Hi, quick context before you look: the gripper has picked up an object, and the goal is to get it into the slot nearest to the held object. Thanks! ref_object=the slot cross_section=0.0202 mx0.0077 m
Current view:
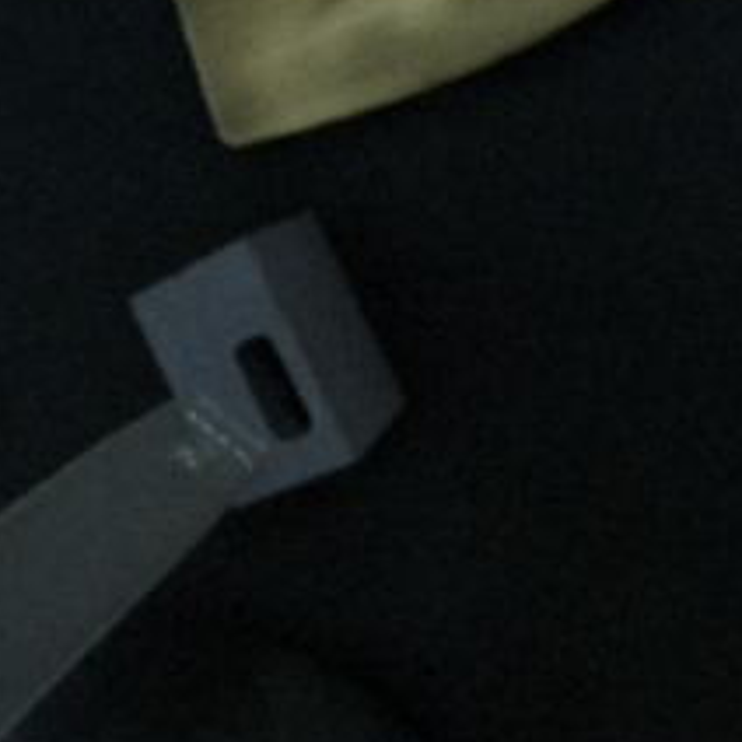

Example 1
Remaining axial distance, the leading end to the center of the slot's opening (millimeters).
19 mm

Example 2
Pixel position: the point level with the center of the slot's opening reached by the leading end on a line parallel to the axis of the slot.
(259, 401)

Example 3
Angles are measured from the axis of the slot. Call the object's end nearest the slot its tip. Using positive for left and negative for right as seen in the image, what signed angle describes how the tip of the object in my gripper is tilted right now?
4°

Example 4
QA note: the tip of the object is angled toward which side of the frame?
Left

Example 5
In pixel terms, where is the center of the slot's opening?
(273, 389)

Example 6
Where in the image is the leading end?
(224, 429)

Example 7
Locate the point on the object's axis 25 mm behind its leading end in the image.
(179, 465)

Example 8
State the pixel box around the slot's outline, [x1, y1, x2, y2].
[235, 335, 311, 441]

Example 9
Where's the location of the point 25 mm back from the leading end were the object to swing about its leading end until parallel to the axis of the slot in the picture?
(168, 473)

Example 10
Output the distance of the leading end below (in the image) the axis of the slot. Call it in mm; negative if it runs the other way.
+3

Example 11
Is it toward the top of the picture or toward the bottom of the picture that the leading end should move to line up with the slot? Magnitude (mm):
3 mm up

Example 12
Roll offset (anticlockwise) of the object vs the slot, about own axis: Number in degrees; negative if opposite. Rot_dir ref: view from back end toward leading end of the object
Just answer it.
+27

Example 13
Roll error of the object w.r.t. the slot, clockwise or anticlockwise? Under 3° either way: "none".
Anticlockwise

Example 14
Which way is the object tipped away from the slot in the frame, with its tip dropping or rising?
dropping

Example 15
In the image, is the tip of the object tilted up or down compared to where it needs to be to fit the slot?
down
